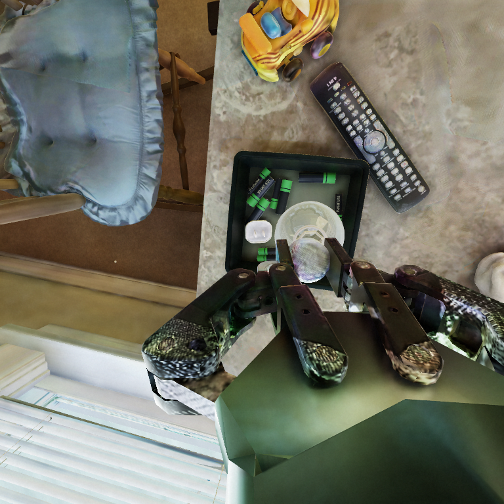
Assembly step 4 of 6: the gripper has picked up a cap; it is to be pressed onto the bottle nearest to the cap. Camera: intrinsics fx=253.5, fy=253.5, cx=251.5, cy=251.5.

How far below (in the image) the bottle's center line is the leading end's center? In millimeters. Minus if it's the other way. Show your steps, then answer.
Leading end at (305, 258), bottle at (310, 245)
Gap along the axis ≈ 32.9 mm
Pushed straight on, it lands at (305, 248)
Its miss has a component of 3.9 px down in the image
Scale that way ≈ 1.3 px/mm
Offset = 3.9 / 1.3 = 3.0 mm
Answer: 3.0
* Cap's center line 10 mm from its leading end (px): (309, 262)
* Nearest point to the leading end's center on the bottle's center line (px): (312, 253)
